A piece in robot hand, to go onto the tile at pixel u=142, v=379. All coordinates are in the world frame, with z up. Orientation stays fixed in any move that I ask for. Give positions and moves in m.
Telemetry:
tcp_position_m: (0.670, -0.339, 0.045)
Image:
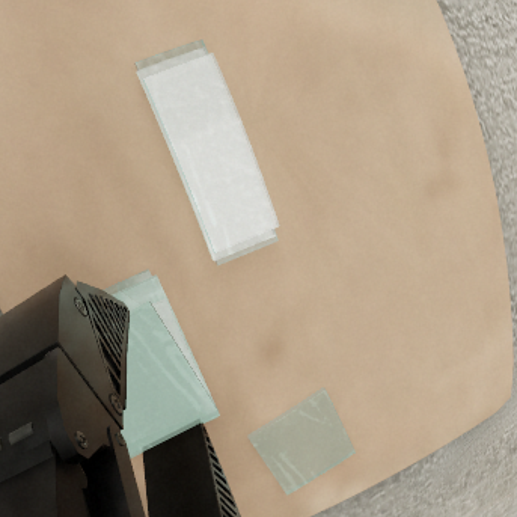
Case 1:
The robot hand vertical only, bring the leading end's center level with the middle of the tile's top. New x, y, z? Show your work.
Now at (0.670, -0.339, 0.045)
Move by (0.000, 0.000, -0.014)
x: 0.670 + 0.000 = 0.670
y: -0.339 + 0.000 = -0.339
z: 0.045 - 0.014 = 0.031
Answer: (0.670, -0.339, 0.031)
